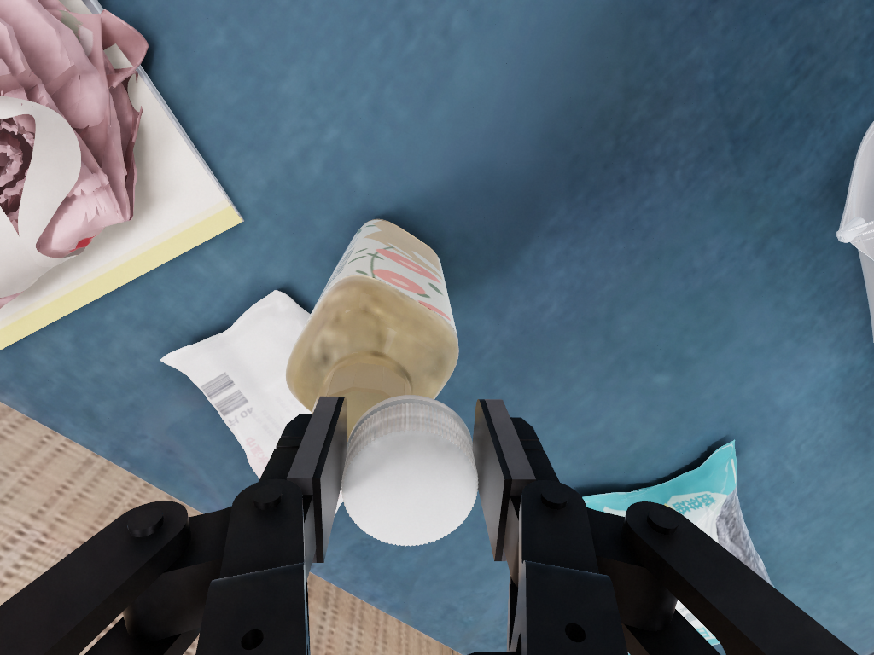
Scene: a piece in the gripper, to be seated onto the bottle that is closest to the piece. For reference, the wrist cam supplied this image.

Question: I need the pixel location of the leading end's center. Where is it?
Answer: [410, 452]
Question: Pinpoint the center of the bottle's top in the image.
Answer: [361, 432]
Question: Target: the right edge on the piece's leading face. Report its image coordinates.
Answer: [472, 455]
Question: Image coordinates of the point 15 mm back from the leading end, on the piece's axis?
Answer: [410, 482]
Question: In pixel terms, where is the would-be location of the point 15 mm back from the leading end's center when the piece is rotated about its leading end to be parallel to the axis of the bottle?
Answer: [410, 488]
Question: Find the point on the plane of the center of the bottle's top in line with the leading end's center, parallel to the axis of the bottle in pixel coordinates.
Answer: [410, 441]
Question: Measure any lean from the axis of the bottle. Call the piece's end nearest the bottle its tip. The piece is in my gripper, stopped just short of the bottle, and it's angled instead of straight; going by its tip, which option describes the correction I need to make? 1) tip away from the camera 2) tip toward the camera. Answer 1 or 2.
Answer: 2
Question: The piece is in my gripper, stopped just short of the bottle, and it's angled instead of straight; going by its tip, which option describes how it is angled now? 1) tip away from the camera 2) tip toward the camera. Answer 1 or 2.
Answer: 1
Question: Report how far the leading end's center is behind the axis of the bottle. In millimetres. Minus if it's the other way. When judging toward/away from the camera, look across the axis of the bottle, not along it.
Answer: 2.4
